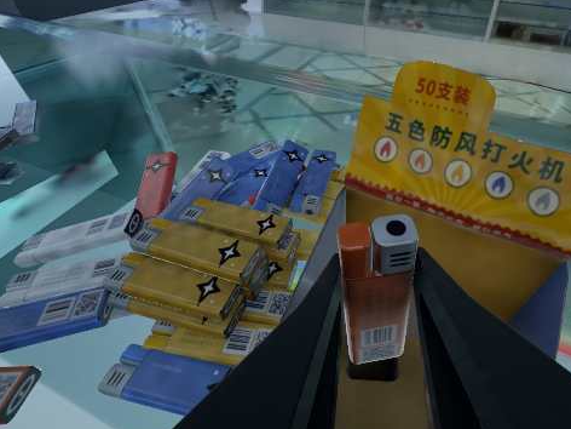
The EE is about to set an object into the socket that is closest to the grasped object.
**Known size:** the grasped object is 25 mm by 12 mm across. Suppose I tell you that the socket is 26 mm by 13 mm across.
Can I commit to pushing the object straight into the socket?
Not yet. Tilt the object's rear end 4° right, pivoting on its bottom. Twist it 11° clockwise, as seen from its rear end. Then slide it straight in.

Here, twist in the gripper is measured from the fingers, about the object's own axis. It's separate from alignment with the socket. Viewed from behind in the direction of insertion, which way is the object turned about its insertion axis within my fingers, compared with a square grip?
Anticlockwise

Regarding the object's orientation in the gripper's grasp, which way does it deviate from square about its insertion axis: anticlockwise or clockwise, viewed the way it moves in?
Anticlockwise
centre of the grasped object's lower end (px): (375, 346)
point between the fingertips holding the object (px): (377, 263)
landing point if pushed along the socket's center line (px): (372, 364)
